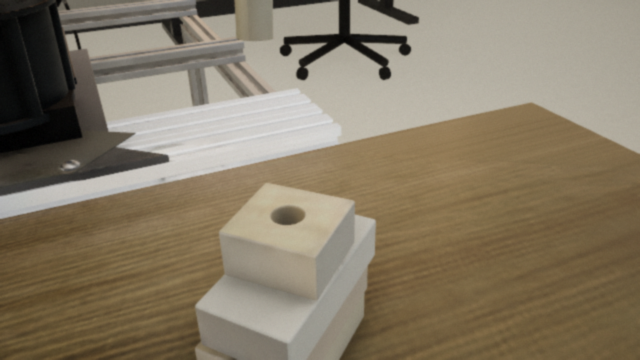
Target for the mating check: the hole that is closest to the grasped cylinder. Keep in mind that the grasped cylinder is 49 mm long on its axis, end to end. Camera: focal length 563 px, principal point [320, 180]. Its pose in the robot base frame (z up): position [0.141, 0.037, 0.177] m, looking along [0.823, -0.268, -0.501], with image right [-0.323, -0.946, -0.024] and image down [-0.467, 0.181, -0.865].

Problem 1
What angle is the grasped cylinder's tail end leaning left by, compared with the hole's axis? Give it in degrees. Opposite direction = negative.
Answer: -3

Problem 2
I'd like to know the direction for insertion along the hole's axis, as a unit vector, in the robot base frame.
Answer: [0.00, 0.00, -1.00]

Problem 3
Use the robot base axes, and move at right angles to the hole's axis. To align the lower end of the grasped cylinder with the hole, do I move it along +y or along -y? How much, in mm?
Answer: -y, 5.3 mm

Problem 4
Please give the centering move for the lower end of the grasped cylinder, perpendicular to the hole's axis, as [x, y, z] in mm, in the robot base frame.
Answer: [-0.2, -5.3, 0.0]

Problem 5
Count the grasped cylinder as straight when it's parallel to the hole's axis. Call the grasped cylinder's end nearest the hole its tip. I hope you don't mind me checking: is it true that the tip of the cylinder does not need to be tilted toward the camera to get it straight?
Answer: Yes

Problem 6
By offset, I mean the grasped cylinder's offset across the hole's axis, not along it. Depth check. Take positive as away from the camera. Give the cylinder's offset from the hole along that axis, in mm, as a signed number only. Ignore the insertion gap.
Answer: -1.0

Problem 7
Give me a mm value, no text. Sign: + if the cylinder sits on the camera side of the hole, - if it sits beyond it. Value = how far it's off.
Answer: 1.0

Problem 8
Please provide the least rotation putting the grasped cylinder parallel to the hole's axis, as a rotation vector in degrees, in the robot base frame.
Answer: [-4, -6, 0]
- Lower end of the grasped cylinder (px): [254, 38]
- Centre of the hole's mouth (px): [287, 214]
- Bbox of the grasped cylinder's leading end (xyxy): [236, 35, 273, 41]
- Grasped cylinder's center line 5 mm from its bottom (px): [254, 16]
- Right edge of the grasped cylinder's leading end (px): [273, 38]
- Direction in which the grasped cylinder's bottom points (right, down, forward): [-0.01, 0.92, 0.39]
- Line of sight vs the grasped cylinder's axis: 81 deg
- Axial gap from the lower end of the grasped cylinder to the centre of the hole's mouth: 51.3 mm
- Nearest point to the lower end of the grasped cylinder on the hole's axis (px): [276, 35]
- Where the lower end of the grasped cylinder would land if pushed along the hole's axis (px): [269, 218]
